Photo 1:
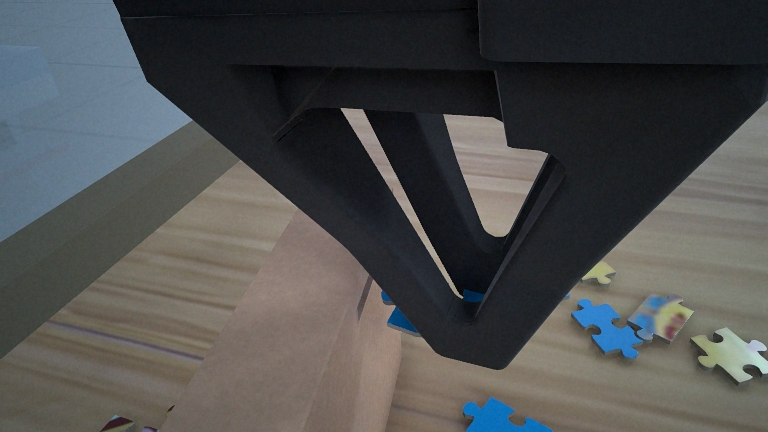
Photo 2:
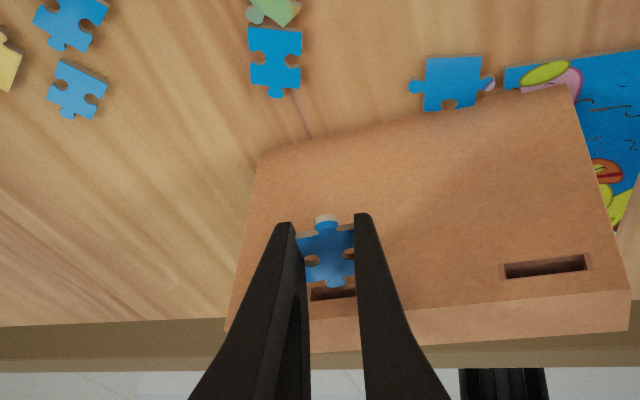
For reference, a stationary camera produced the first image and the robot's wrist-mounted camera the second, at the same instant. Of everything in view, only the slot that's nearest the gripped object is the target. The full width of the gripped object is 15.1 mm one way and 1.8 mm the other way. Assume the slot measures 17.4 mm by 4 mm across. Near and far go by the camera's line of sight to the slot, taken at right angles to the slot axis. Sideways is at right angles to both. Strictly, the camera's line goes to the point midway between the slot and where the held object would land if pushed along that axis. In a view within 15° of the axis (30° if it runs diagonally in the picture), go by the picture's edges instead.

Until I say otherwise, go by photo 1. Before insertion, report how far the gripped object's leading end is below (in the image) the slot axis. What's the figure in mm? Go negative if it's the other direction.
0

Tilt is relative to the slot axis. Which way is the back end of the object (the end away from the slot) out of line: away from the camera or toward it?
Toward it

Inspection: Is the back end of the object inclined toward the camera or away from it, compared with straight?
The back end is inclined 12.8° toward the camera.

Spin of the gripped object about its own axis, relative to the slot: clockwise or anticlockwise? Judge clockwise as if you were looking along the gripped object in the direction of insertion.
Anticlockwise

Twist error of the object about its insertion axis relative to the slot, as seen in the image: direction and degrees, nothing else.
counterclockwise 12.7°

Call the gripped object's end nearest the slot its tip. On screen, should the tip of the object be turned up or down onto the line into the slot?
down
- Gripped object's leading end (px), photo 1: (383, 291)
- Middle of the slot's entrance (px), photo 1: (366, 289)
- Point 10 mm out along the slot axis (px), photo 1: (409, 292)
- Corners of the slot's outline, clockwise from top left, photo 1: (374, 259), (375, 272), (358, 321), (357, 308)
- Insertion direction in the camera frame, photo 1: [-0.98, -0.06, 0.19]
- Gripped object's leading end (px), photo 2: (335, 284)
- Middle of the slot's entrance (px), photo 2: (340, 291)
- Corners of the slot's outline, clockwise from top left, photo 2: (311, 288), (371, 280), (370, 294), (310, 301)
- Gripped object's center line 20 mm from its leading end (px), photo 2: (328, 243)
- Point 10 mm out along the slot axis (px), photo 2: (325, 273)
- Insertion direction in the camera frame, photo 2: [0.40, 0.57, 0.72]
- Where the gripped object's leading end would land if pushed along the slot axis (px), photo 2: (341, 290)
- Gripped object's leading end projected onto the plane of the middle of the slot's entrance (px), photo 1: (366, 290)
